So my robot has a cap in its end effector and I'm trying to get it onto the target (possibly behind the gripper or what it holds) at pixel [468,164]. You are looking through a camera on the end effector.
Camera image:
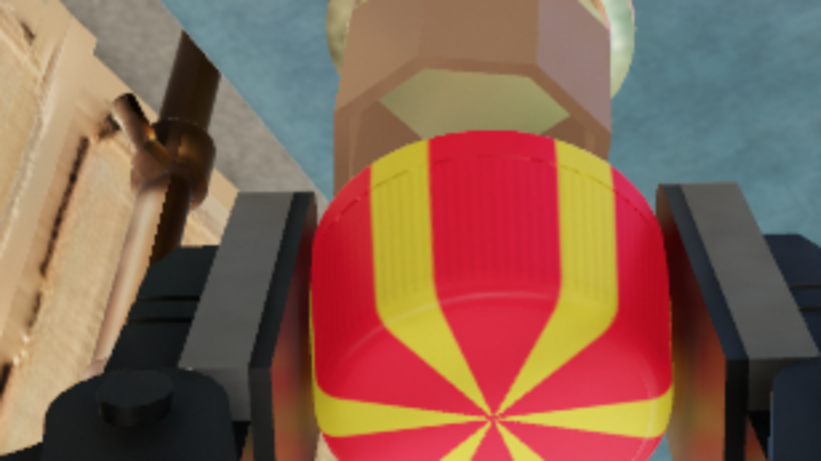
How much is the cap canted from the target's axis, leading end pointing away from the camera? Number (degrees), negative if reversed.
3
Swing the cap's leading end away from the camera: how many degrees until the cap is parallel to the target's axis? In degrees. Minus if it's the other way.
-3
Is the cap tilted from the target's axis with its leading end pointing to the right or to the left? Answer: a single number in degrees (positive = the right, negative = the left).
-4
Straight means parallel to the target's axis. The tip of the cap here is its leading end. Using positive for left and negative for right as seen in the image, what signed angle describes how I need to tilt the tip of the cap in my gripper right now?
-4°
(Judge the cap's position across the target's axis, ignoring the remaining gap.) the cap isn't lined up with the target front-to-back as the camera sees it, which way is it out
back, away from the camera
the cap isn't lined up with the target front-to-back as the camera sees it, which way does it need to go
forward, toward the camera
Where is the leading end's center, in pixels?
(487, 265)
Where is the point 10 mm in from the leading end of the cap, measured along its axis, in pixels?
(490, 346)
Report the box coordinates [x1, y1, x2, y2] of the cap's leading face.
[311, 128, 663, 387]
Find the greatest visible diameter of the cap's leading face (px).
353 px
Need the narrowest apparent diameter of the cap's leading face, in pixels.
258 px
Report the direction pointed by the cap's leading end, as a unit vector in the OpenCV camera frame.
[0.01, -0.58, 0.81]
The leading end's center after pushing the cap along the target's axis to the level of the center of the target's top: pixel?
(489, 225)
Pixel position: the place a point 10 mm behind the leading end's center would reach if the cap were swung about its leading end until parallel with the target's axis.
(482, 350)
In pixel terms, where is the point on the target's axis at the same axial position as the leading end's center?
(465, 204)
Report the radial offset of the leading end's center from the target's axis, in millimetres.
7.7 mm
